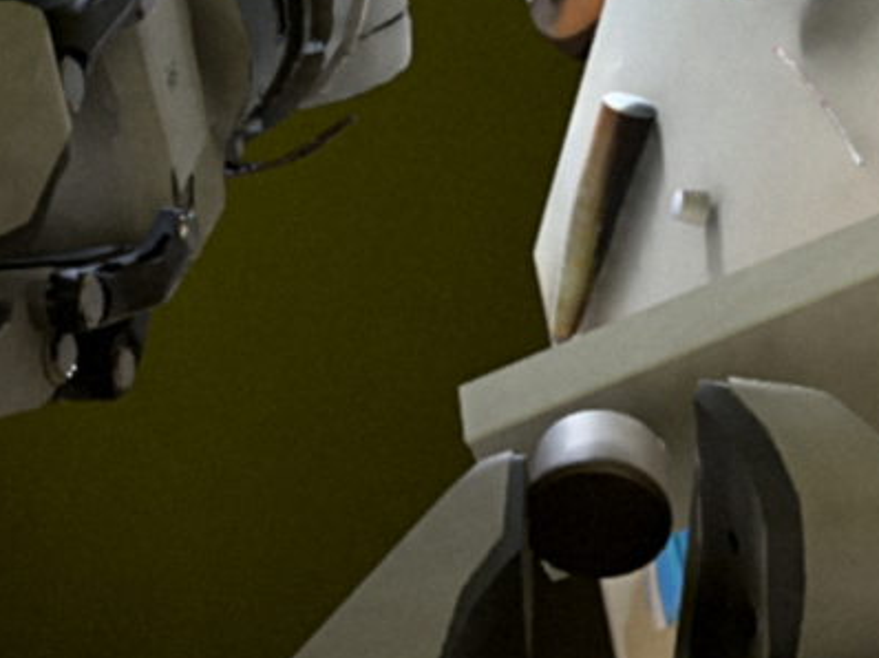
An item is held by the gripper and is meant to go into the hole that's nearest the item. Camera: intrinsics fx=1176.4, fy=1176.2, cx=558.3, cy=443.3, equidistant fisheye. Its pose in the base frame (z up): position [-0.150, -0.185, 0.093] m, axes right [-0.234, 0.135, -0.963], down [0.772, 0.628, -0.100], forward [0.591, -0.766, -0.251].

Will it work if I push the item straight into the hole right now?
Not yet. Tilt the item's tail end 11 degrees right and 4 degrees farther from the camera, pivoting on its leading end. Shift the item 9.2 mm farther from the camera. Then push it straight in.
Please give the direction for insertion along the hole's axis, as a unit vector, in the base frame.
[0.00, -1.00, 0.00]
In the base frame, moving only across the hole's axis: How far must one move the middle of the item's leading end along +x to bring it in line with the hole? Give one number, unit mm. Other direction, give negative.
8.1
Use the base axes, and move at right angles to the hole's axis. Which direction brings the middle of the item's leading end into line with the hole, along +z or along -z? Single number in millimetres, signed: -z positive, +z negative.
4.4
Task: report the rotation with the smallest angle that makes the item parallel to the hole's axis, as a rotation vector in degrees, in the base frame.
[-12, 0, 1]
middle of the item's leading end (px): (600,462)
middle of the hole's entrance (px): (607,472)
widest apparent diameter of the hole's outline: 128 px
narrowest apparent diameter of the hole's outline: 95 px
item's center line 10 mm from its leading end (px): (596,521)
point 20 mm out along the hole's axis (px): (636,587)
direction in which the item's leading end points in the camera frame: [0.07, -0.61, 0.79]
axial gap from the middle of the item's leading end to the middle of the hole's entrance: 8.4 mm
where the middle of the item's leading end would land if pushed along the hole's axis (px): (589,417)
